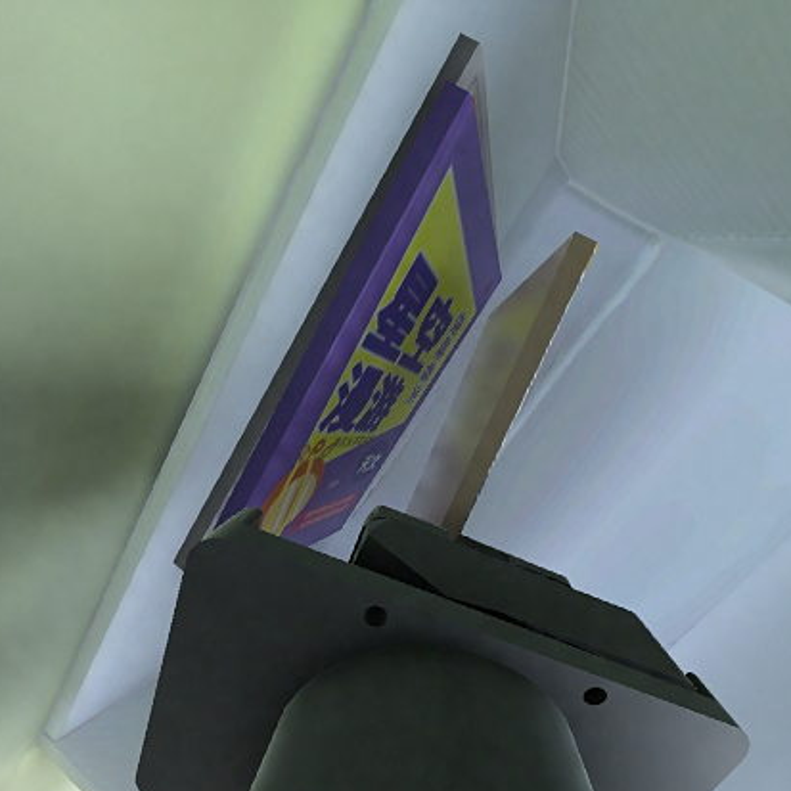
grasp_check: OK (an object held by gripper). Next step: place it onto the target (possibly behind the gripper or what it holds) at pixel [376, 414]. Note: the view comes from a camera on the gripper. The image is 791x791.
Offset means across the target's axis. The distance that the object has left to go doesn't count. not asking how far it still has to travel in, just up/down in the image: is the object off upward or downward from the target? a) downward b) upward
a
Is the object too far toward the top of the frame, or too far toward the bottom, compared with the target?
Too far toward the bottom
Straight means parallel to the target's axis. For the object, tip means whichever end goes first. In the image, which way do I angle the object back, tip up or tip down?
Tip up
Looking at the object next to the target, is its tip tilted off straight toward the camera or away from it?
Its tip is tilted off toward the camera.
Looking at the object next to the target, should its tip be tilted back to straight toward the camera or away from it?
Its tip should be tilted back away from the camera.
